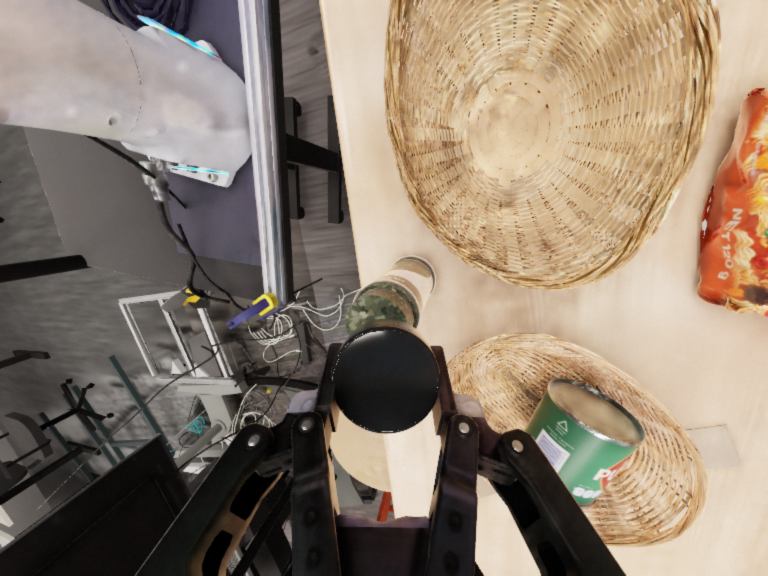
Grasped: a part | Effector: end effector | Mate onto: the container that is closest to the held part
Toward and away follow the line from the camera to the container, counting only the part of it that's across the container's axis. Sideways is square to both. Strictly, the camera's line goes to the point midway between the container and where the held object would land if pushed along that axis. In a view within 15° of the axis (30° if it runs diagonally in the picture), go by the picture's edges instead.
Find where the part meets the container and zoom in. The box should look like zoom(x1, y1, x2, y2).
zoom(310, 280, 500, 470)
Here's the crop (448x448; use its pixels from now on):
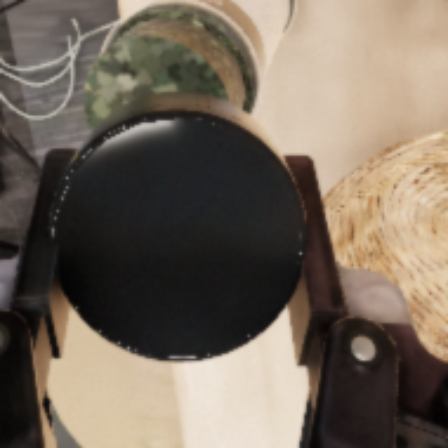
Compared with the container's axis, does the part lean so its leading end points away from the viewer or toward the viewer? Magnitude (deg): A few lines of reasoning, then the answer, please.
Leading end at [179, 202]
10 mm back along its center line: [178, 219]
If it were straight, that would be at [165, 229]
The difference has a component of 12.8 px toward the viewer
At about 3.93 px/mm, that's 12.8 / 3.93 = 3.3 mm
Its rear end leans asin(3.3 / 10) = 19° that way, so its leading end points away from the viewer
=> away, 19°
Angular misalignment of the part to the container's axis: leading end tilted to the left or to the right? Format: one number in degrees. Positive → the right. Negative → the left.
-7
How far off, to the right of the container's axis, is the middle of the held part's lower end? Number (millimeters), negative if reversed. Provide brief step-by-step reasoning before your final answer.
Leading end at [179, 202], container at [155, 110]
Gap along the axis ≈ 26.7 mm
Pushed straight on, it lands at [208, 144]
Its miss has a component of 63.1 px to the right
Scale that way ≈ 3.83 px/mm
Offset = 63.1 / 3.83 = 16.5 mm
=> 16.5
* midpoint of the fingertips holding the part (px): [180, 166]
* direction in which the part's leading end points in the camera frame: [0.03, -0.07, 1.00]
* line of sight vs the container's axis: 32°
